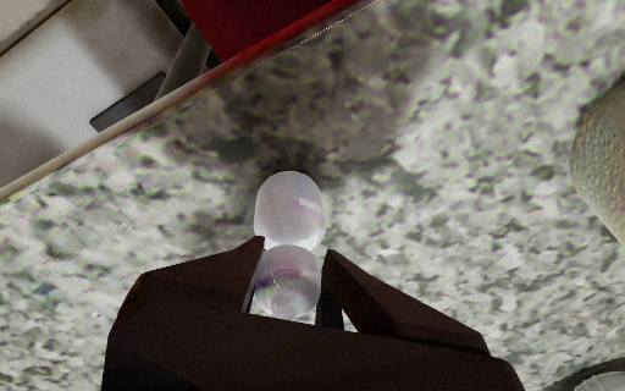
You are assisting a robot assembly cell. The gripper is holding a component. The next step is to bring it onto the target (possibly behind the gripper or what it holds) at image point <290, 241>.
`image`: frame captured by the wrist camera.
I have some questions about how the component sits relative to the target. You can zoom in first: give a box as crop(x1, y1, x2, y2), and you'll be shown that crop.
crop(200, 200, 380, 380)
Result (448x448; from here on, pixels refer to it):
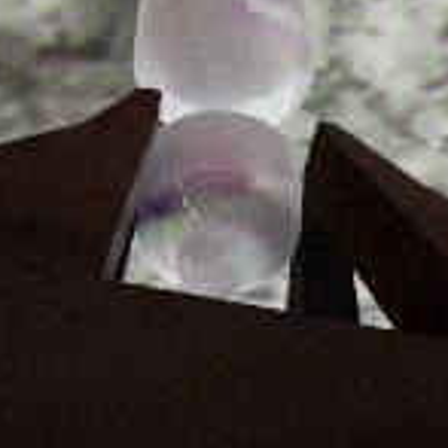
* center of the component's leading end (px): (221, 169)
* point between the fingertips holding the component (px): (229, 146)
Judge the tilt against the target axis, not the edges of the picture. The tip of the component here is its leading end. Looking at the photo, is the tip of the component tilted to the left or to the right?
To the right.
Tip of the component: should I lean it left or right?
Left.
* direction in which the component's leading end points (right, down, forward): [0.02, -0.57, 0.82]
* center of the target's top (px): (225, 102)
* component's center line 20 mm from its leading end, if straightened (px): (224, 281)
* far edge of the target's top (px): (226, 143)
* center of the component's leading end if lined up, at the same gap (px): (228, 206)
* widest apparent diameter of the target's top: 108 px
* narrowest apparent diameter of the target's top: 81 px
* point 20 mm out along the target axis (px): (227, 194)
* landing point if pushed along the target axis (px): (219, 66)
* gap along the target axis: 22 mm
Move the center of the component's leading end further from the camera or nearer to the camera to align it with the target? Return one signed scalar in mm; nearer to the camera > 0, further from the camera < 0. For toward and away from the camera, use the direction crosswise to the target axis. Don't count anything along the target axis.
-7
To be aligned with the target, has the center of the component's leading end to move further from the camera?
yes
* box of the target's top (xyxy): [171, 61, 279, 142]
